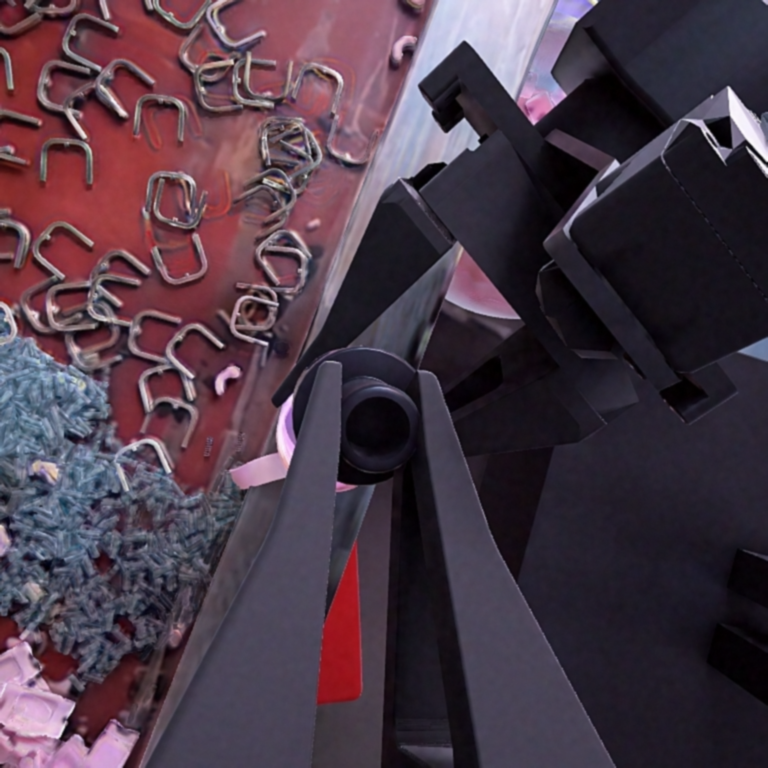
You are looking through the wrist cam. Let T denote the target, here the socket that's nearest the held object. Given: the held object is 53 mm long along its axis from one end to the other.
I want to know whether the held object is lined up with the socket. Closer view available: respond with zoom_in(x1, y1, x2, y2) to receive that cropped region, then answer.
zoom_in(210, 280, 480, 550)
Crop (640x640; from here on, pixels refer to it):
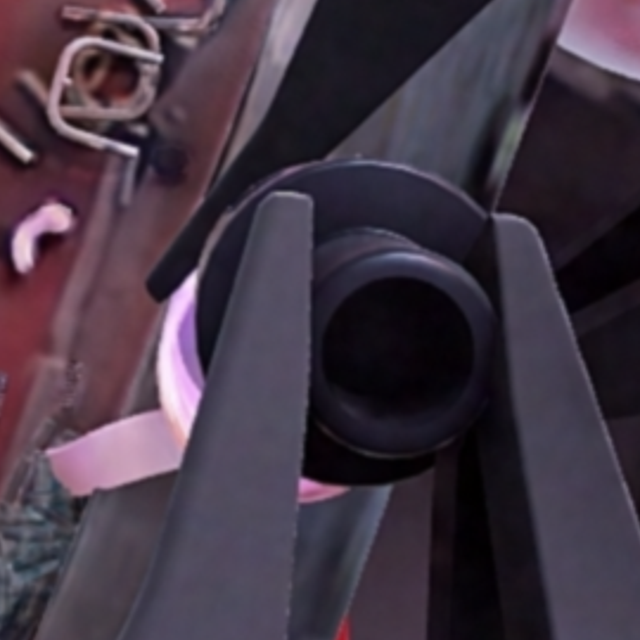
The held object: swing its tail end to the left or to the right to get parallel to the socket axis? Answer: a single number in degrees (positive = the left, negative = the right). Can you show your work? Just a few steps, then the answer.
Leading end at (329, 295)
50 mm back along its center line: (393, 349)
If it were straight, that would be at (395, 337)
The difference has a component of 1.9 px to the left
At about 14.31 px/mm, that's 1.9 / 14.31 = 0.1 mm
Its tail end leans asin(0.1 / 50) = 0° that way
So: 0
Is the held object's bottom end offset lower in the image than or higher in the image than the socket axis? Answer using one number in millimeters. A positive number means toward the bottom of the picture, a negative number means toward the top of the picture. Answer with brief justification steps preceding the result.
Leading end at (329, 295), socket at (293, 369)
Gap along the axis ≈ 18.5 mm
Pushed straight in, it lands at (314, 286)
Its miss has a component of 83.5 px toward the top of the picture
Scale that way ≈ 8.69 px/mm
Offset = 83.5 / 8.69 = 9.6 mm
So: -9.6
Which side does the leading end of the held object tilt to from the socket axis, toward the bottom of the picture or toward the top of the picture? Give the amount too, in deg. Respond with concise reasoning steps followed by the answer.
Leading end at (329, 295)
50 mm back along its center line: (393, 349)
If it were straight, that would be at (395, 337)
The difference has a component of 12.1 px toward the bottom of the picture
At about 14.41 px/mm, that's 12.1 / 14.41 = 0.8 mm
Its tail end leans asin(0.8 / 50) = 1° that way, so its leading end points toward the top of the picture
So: up, 1°
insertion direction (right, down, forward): [-0.15, -0.02, 0.99]
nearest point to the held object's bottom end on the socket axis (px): (305, 389)
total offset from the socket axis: 9.9 mm
